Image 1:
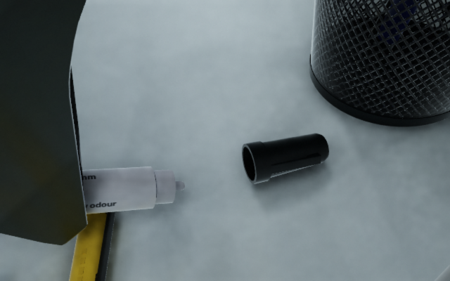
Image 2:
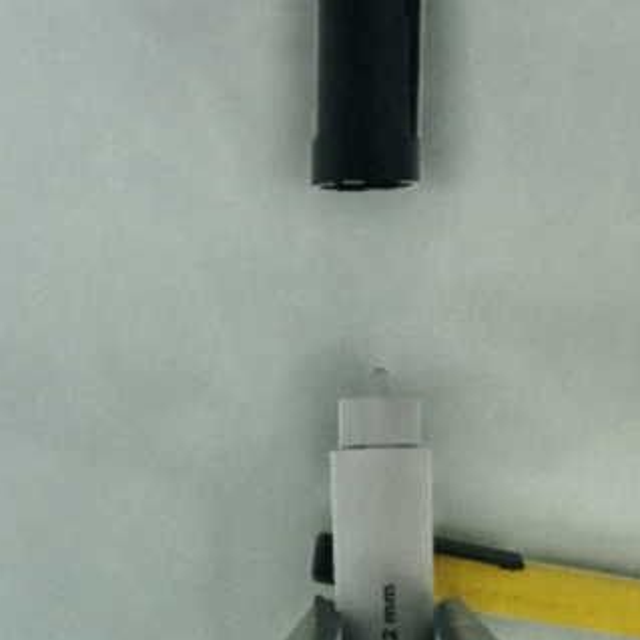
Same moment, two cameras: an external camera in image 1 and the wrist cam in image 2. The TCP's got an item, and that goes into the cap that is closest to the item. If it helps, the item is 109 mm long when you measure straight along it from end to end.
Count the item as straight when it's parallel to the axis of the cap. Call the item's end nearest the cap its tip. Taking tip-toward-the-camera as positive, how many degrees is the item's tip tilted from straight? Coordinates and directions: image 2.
-14 degrees
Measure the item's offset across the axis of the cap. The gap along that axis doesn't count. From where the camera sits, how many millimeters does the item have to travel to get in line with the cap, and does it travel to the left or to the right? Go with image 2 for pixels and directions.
1.5 mm, to the left
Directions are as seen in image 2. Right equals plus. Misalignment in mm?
1.5 mm
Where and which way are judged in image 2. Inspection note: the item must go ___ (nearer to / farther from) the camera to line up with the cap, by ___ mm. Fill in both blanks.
Nearer to, 2.2 mm
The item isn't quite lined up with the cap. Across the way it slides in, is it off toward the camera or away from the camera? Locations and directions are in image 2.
away
